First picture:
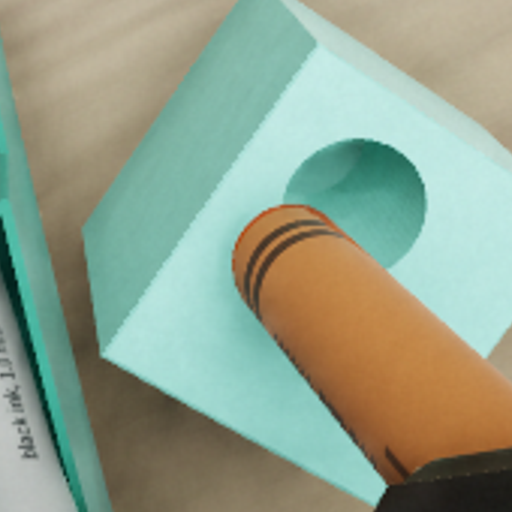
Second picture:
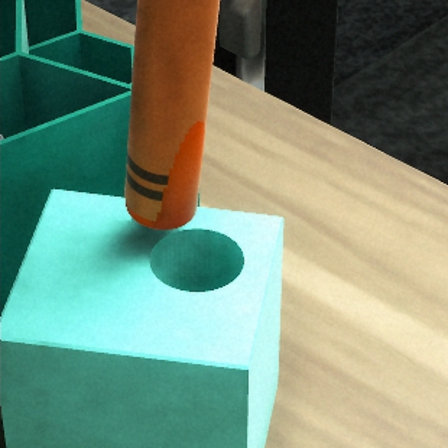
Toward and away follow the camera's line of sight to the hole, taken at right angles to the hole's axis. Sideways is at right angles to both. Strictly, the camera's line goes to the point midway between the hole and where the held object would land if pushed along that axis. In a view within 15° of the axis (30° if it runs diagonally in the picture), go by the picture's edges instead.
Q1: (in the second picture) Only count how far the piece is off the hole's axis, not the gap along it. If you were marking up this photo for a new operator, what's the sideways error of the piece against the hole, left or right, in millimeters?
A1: Left, 7 mm
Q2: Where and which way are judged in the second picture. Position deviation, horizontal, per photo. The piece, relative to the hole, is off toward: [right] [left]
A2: Left
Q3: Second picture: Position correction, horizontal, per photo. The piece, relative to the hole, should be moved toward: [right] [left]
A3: Right
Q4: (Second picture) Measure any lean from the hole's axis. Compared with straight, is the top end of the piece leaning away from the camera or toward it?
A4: Toward
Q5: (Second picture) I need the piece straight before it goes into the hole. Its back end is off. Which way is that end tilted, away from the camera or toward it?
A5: Toward the camera.
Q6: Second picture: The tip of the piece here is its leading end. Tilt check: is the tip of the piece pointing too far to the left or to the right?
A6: left
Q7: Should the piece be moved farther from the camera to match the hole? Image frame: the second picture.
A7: No
